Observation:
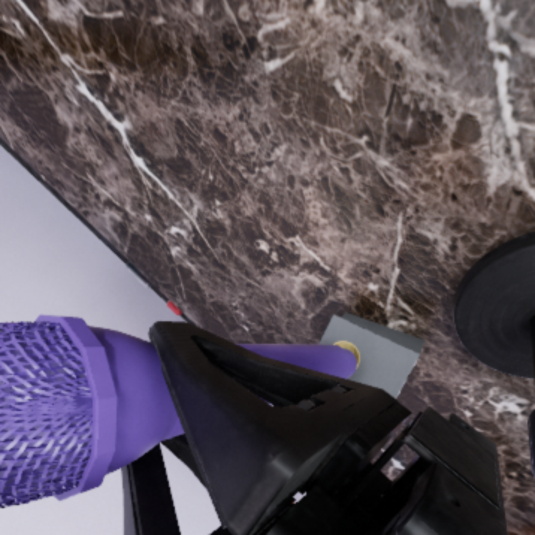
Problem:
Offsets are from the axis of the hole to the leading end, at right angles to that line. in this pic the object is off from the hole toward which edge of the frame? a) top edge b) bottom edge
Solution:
b

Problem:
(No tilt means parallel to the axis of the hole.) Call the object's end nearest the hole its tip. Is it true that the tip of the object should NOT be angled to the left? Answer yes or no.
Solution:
no

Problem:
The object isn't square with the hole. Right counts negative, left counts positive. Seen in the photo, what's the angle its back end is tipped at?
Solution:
11°

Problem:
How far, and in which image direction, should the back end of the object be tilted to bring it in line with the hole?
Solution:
11° to the right

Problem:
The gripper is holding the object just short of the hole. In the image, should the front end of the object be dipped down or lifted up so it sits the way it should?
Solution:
down

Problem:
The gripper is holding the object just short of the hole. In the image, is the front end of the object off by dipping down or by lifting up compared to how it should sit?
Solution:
up
